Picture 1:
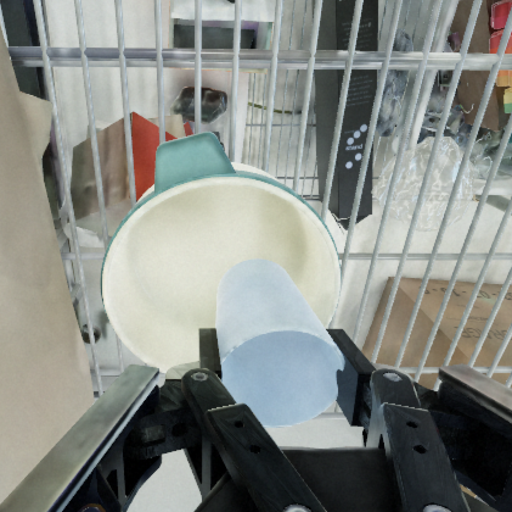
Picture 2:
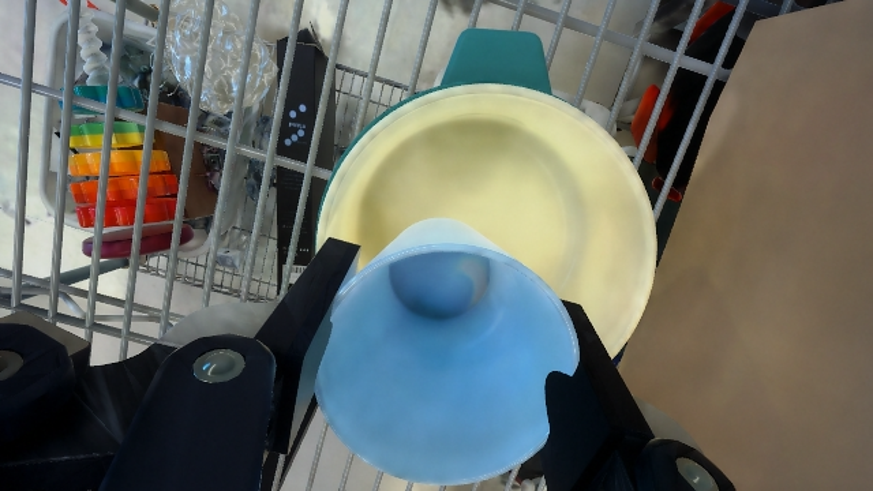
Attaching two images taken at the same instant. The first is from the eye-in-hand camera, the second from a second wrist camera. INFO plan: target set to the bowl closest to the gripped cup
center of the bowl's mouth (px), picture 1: (221, 298)
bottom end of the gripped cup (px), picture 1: (254, 291)
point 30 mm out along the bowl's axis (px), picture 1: (226, 332)
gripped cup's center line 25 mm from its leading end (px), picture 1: (261, 318)
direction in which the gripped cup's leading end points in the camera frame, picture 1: [-0.01, -0.49, 0.87]
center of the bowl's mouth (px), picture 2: (486, 267)
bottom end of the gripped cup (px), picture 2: (439, 270)
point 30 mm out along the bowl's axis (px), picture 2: (501, 296)
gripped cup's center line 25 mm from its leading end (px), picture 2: (441, 295)
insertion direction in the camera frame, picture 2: [-0.01, -0.22, 0.98]
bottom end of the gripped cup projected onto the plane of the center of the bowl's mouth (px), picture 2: (439, 268)
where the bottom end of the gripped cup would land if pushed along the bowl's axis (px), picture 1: (253, 289)

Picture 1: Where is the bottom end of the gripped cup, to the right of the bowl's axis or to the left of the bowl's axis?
right

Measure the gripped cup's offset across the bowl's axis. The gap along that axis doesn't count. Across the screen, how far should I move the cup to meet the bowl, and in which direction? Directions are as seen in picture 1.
17.2 mm to the left

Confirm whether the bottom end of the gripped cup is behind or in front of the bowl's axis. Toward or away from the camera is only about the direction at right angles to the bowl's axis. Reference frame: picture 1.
in front

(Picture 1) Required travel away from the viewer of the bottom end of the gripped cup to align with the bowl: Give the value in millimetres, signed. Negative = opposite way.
1.4
